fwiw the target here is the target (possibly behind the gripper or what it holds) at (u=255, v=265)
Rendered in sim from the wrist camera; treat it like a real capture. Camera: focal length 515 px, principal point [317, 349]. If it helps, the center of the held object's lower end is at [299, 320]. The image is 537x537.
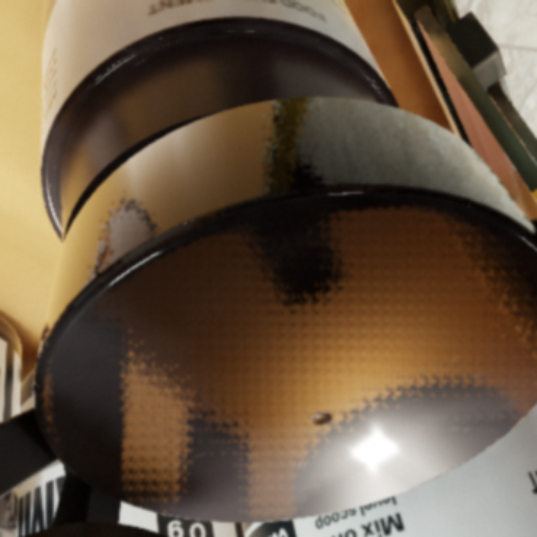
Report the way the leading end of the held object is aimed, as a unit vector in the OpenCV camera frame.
[-0.18, -0.75, 0.63]

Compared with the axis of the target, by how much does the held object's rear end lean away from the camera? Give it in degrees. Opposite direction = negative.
-10

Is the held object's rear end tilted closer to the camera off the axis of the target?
yes

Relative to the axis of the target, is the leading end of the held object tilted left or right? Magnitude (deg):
right, 3°

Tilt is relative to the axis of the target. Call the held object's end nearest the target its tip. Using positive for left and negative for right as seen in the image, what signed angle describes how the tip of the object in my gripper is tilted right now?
-3°

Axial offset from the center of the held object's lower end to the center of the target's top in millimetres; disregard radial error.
22.6 mm

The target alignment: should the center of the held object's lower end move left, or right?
left

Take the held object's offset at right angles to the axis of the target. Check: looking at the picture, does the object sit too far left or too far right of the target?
Too far right

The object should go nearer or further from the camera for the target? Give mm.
Further, 6.5 mm.

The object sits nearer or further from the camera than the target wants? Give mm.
Nearer, 6.5 mm.

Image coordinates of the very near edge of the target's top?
[208, 112]

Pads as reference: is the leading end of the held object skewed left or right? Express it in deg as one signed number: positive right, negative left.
0

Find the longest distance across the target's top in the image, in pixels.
358 px

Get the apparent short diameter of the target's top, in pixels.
245 px

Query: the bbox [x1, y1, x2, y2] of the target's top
[65, 105, 421, 355]

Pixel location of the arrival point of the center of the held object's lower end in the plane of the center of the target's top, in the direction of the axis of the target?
[276, 240]
